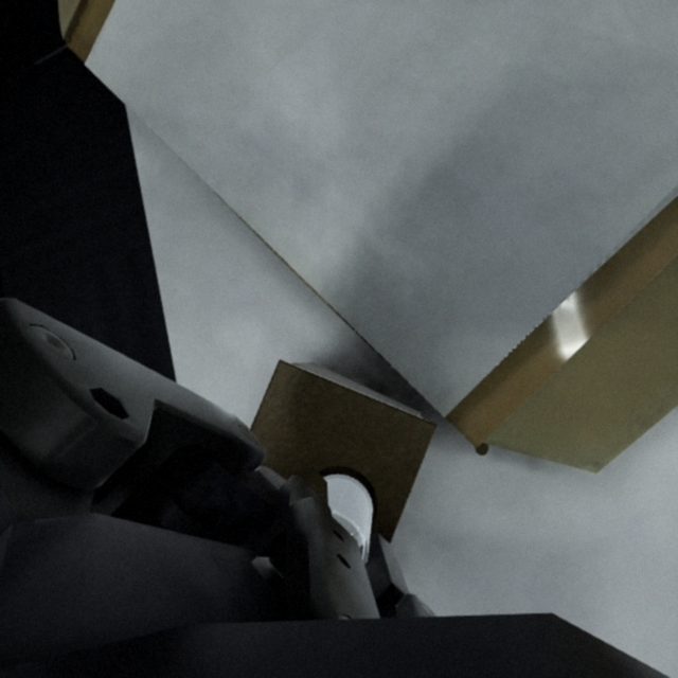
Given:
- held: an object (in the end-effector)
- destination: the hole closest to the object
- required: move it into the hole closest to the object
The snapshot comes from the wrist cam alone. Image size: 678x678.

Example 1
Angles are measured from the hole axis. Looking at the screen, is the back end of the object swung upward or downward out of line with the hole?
downward
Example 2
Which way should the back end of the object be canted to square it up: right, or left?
It should be canted right.
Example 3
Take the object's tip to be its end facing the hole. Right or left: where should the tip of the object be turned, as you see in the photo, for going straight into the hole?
left
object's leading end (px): (339, 506)
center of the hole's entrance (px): (338, 505)
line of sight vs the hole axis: 14°
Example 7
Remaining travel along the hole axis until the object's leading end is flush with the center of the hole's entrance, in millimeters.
Hard to tell from nearly end-on: probably 0 to 5 mm. A side view would settle it.
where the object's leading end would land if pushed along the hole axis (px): (339, 504)
